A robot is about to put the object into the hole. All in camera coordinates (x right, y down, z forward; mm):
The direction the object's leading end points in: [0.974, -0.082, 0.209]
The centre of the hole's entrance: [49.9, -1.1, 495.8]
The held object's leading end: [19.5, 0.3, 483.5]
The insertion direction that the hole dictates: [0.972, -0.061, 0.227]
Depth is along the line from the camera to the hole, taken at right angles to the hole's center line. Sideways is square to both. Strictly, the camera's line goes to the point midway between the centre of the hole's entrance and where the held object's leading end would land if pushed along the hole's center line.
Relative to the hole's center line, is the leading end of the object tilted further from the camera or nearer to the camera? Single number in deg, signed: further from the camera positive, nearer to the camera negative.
-1
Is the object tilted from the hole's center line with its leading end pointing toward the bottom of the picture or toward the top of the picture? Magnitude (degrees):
up, 1 degree
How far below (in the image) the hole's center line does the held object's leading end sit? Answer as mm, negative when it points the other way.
-0.5
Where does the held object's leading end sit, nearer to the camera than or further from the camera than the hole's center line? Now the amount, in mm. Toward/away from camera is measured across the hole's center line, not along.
nearer, 5.1 mm
